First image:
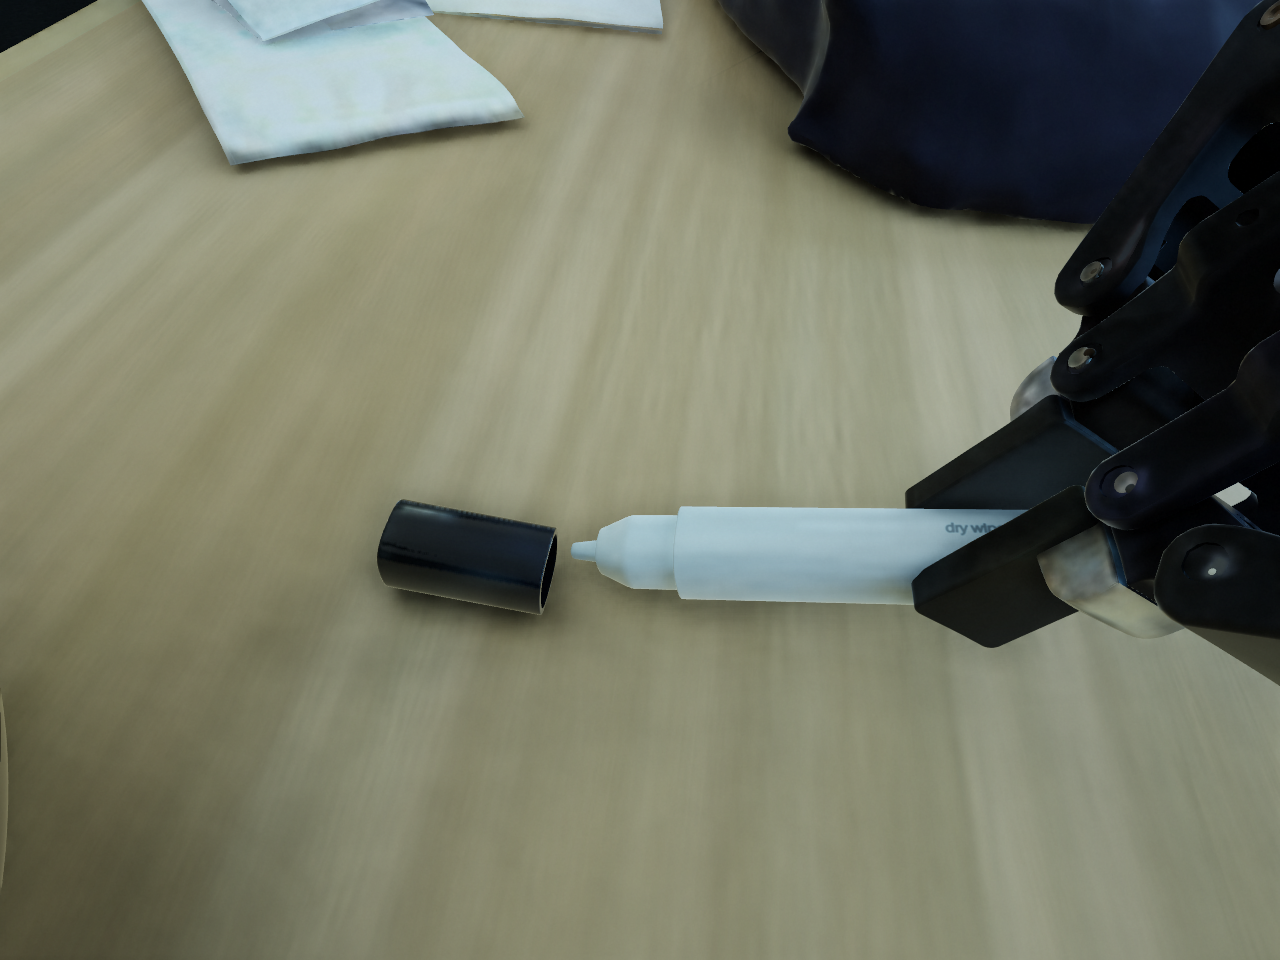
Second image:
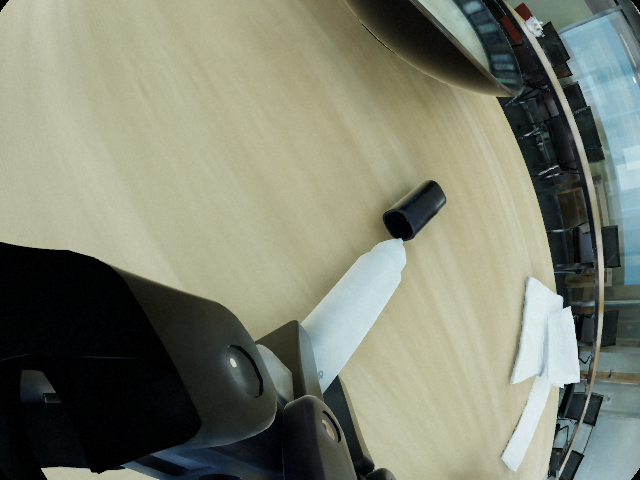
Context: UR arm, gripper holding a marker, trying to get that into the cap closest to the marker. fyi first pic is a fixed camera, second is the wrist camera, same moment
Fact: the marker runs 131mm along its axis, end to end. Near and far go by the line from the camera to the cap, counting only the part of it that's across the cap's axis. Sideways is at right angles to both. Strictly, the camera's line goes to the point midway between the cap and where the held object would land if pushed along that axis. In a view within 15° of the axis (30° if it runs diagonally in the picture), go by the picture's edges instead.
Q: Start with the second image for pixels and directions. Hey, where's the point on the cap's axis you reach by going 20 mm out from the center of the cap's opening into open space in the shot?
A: [373, 248]
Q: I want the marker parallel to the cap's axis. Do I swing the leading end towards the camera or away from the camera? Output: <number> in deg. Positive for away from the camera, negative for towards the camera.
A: -14
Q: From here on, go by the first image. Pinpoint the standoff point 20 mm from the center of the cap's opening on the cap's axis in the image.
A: [638, 588]
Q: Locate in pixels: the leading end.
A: [570, 550]
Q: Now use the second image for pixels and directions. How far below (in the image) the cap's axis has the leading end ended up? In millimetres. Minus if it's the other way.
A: 5.8
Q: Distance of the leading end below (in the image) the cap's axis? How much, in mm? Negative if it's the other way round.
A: 5.8
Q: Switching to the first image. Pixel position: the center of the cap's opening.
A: [549, 571]
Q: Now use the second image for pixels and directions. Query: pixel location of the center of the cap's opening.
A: [398, 225]
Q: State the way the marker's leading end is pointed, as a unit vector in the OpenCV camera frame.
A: [0.57, -0.49, 0.66]
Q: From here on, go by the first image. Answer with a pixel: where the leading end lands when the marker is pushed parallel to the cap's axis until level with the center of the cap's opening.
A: [555, 547]
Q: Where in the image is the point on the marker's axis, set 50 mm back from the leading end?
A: [798, 554]
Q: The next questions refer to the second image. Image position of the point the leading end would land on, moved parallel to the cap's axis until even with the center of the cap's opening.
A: [404, 236]
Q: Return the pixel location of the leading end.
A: [400, 240]
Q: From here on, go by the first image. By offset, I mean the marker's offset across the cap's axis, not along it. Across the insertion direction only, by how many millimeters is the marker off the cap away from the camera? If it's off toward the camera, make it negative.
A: +3.1 mm
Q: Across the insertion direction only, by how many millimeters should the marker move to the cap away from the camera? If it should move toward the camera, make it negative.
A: -3.1 mm
